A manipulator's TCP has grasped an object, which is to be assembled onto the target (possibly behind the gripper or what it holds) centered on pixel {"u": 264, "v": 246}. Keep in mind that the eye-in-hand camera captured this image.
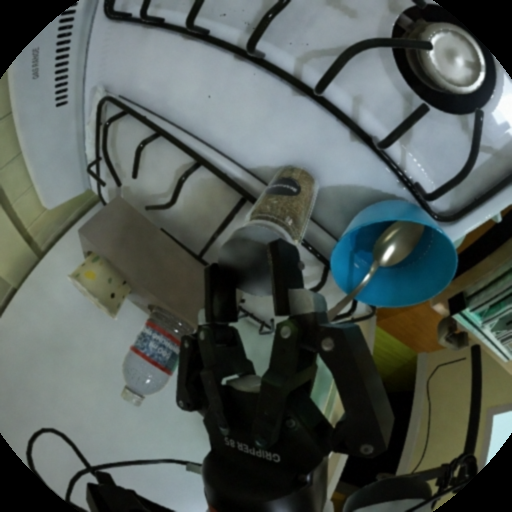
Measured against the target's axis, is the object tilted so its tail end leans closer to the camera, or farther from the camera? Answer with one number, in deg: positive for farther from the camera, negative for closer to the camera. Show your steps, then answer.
If it were straight, the object would be seen about 53° from end-on
It's seen about 43° from end-on
Its tail end leans 53 - 43 = 10° closer to the camera, so its leading end points farther from the camera
Answer: -10
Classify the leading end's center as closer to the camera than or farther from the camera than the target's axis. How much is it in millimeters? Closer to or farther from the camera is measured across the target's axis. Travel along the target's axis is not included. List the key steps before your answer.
Leading end at [258, 256], target at [264, 246]
Gap along the axis ≈ 9.1 mm
Pushed straight on, it lands at [263, 246]
Its miss has a component of 0.0 px closer to the camera
Scale that way ≈ 0.99 px/mm
Offset = 0.0 / 0.99 = 0.0 mm
Answer: 0.0 mm
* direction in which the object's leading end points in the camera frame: [0.32, -0.60, 0.73]
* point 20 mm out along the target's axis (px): [252, 269]
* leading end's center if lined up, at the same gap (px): [259, 256]
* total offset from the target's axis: 0.4 mm
